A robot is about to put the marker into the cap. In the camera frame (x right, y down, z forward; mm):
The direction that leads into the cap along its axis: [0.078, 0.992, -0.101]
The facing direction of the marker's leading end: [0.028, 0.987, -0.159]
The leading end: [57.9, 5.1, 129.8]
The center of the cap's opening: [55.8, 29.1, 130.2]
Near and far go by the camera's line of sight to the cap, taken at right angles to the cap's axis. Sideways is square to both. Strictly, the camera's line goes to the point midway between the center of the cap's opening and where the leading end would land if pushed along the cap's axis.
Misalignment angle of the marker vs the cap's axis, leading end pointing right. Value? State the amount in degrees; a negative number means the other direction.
-1.3

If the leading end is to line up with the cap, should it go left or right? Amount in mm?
4.8 mm left

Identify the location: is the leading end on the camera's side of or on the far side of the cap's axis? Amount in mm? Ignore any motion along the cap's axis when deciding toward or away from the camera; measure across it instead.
1.0 mm to the camera's side

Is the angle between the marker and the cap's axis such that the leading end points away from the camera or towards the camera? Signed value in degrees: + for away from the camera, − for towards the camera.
-4.2
